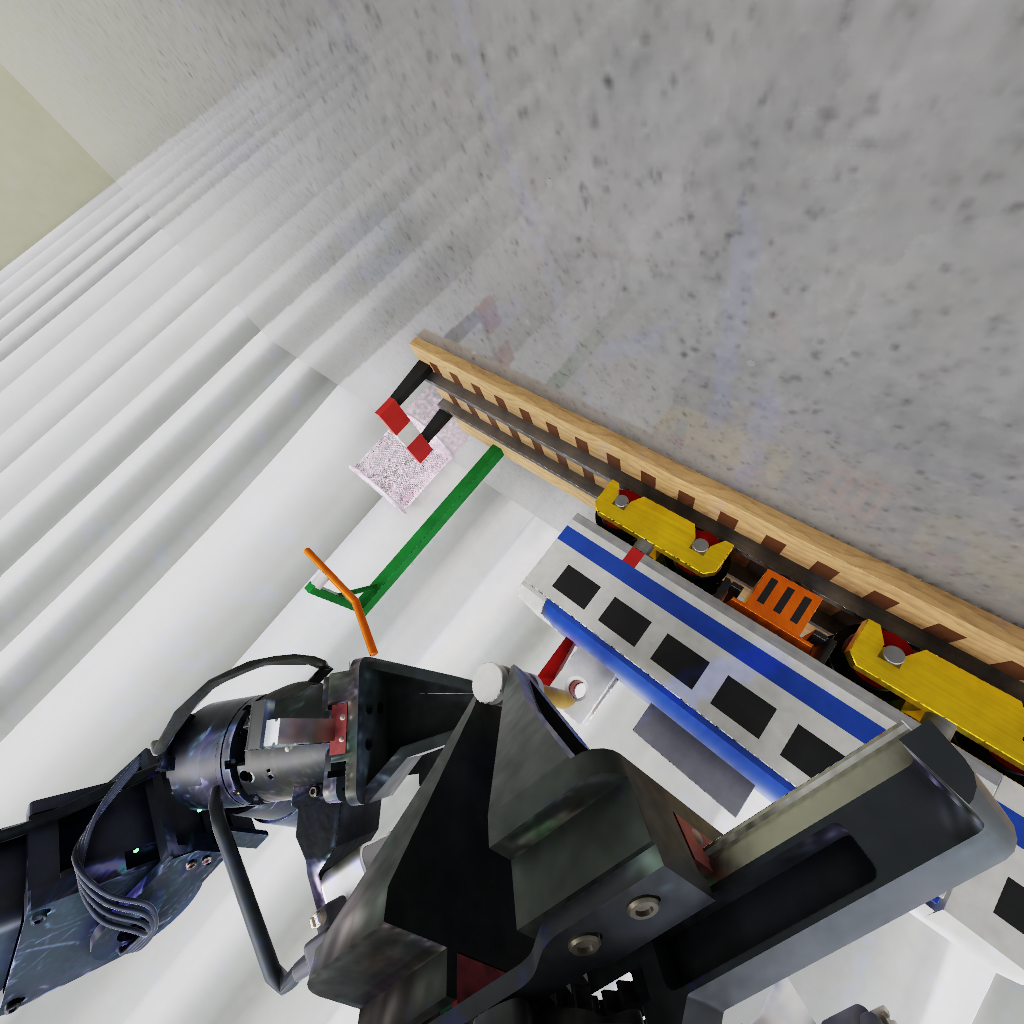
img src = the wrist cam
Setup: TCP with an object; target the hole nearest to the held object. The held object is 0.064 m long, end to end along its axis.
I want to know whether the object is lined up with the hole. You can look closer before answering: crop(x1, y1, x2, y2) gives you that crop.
crop(520, 640, 620, 740)
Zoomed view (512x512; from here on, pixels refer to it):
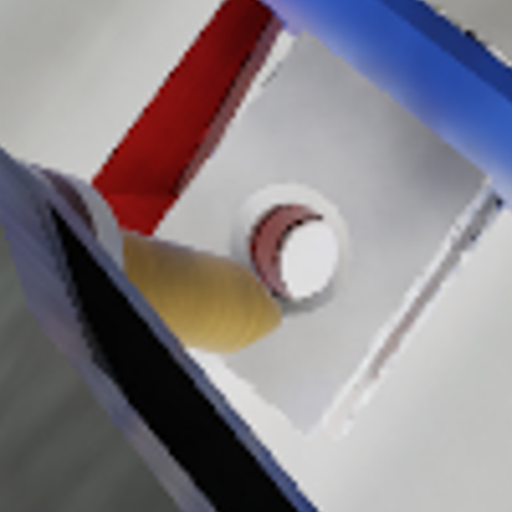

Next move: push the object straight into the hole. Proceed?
No. Swing the object's rear end 21° right and 3° down in the image, pivoting on its leading end. Shift the object 0.1 cm right and 0.6 cm up in the image. Then slide it straight in.
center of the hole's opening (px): (288, 249)
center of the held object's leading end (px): (266, 315)
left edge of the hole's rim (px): (235, 251)
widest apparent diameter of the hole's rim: 115 px
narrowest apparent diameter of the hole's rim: 105 px
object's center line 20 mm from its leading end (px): (151, 289)
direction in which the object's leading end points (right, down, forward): [0.58, 0.42, 0.70]
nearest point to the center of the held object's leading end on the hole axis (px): (276, 240)
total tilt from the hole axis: 21°
